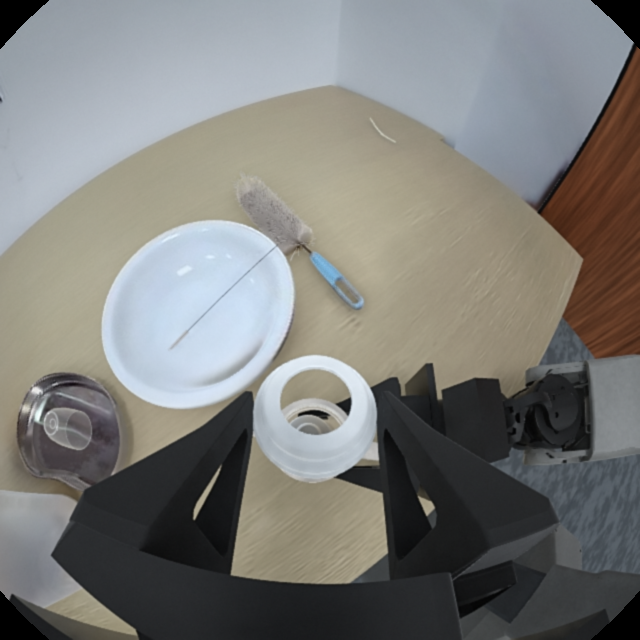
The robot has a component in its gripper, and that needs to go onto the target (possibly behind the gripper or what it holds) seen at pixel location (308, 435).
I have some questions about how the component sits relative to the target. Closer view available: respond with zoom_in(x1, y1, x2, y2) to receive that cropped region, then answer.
zoom_in(220, 330, 400, 510)
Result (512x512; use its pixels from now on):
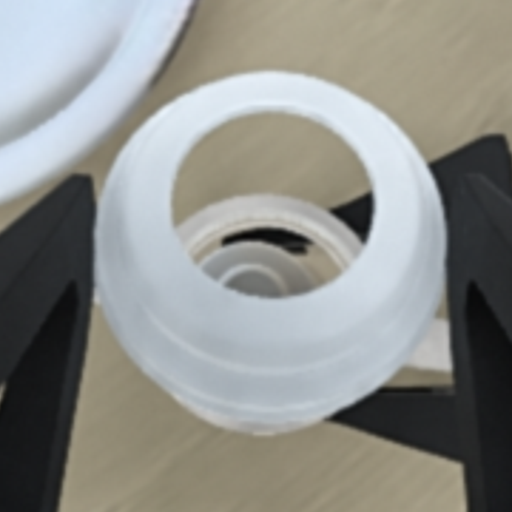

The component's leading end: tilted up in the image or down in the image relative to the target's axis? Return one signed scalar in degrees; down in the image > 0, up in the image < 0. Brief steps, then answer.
Leading end at [269, 249]
20 mm back along its center line: [273, 207]
If it were straight, that would be at [273, 230]
The difference has a component of 23.1 px up in the image
At about 7.86 px/mm, that's 23.1 / 7.86 = 2.9 mm
Its tail end leans asin(2.9 / 20) = 8° that way, so its leading end points down in the image
Final answer: 8

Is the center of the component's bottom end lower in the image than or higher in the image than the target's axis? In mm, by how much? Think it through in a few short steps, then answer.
Leading end at [269, 249], target at [251, 299]
Gap along the axis ≈ 10.2 mm
Pushed straight on, it lands at [268, 256]
Its miss has a component of 42.9 px up in the image
Scale that way ≈ 6.18 px/mm
Offset = 42.9 / 6.18 = 6.9 mm
Final answer: 6.9 mm higher

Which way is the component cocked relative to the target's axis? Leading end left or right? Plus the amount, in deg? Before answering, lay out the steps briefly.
Leading end at [269, 249]
20 mm back along its center line: [273, 207]
If it were straight, that would be at [273, 230]
The difference has a component of 0.5 px left
At about 8.08 px/mm, that's 0.5 / 8.08 = 0.1 mm
Its tail end leans asin(0.1 / 20) = 0° that way
Final answer: 0 degrees

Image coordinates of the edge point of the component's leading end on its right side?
[442, 246]

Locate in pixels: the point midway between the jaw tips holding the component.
[272, 209]

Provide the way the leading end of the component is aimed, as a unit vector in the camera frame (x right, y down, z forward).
[-0.04, 0.57, 0.82]
